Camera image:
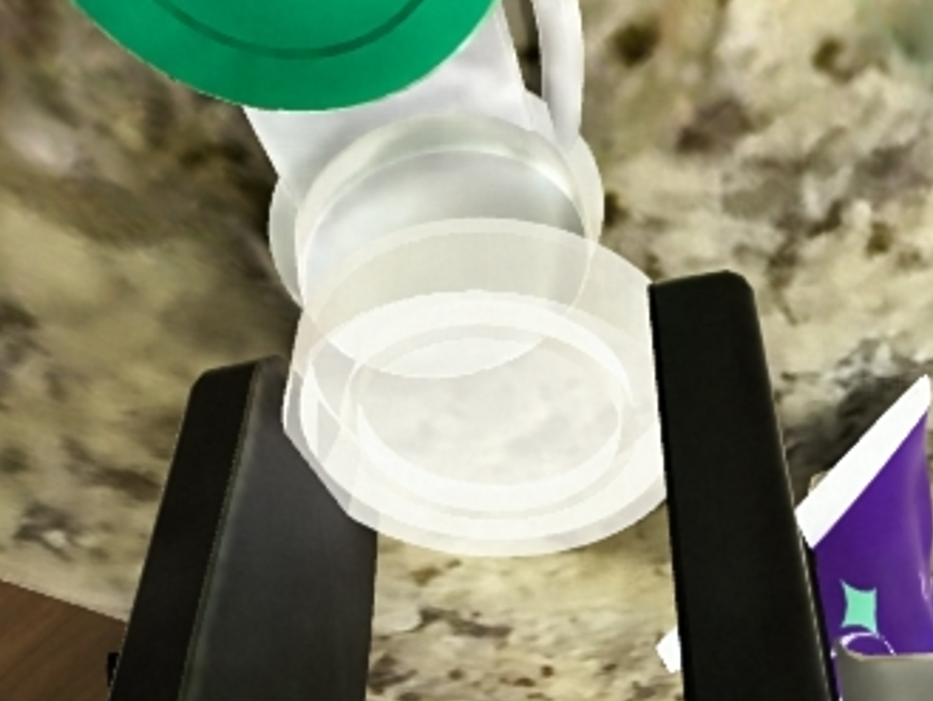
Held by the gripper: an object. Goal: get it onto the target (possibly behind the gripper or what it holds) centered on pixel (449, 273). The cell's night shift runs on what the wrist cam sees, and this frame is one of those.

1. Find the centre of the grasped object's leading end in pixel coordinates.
[493, 376]
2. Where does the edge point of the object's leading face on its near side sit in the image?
[455, 214]
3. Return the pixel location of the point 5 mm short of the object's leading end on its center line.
[490, 422]
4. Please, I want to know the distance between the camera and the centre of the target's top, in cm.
8.0 cm
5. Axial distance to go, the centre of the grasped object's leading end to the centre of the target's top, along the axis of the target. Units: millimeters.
12.4 mm
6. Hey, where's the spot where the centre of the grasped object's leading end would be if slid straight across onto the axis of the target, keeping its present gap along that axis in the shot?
[467, 359]
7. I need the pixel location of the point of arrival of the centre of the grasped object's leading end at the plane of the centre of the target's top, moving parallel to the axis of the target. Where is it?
[472, 289]
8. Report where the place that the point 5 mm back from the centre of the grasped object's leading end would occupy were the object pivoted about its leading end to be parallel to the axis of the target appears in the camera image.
[503, 417]
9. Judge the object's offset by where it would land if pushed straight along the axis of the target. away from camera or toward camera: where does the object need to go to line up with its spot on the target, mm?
toward camera, 2.4 mm
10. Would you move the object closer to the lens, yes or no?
Yes
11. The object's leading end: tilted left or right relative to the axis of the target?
right
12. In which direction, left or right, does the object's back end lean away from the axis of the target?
left
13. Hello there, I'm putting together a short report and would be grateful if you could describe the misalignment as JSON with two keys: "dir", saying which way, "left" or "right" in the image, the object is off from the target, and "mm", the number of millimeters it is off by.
{"dir": "right", "mm": 1.7}
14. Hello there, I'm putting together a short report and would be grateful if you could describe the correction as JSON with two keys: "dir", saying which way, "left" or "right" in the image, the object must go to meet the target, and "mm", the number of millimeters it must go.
{"dir": "left", "mm": 1.7}
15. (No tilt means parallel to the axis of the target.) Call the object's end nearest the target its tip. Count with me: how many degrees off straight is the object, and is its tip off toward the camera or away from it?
3 degrees, toward the camera.
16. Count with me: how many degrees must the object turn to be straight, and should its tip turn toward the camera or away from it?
3 degrees, away from the camera.
